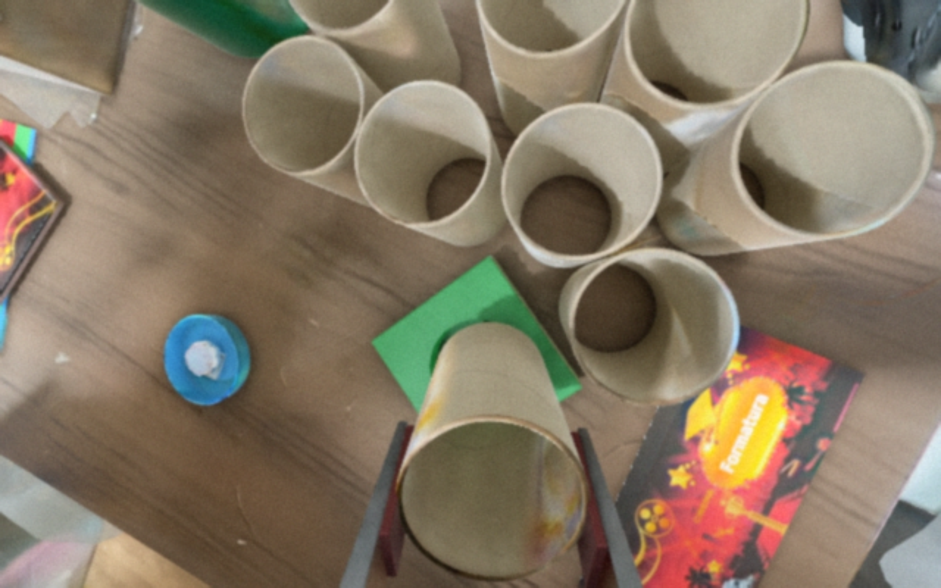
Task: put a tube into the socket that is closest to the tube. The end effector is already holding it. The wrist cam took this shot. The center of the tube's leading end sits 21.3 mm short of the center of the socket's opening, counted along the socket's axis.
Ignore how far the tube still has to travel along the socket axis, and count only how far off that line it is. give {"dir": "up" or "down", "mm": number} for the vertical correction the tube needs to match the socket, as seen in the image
{"dir": "down", "mm": 2.5}
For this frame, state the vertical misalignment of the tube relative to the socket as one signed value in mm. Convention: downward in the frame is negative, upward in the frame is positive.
+2.5 mm
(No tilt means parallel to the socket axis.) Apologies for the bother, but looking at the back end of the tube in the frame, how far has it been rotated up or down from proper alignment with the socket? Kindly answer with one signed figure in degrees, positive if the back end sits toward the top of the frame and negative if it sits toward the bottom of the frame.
-10°
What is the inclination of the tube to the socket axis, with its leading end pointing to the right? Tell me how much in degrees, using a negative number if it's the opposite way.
-8
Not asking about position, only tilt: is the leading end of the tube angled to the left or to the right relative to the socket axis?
left
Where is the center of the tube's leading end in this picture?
(490, 374)
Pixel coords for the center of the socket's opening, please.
(477, 368)
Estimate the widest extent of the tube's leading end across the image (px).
109
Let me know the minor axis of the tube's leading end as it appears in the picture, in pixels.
100
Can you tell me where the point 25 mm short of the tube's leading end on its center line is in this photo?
(490, 395)
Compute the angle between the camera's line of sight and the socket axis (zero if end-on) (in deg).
17
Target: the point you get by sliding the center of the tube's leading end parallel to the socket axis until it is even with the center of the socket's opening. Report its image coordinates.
(494, 365)
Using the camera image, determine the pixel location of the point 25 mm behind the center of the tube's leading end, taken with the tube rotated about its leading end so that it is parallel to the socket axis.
(483, 386)
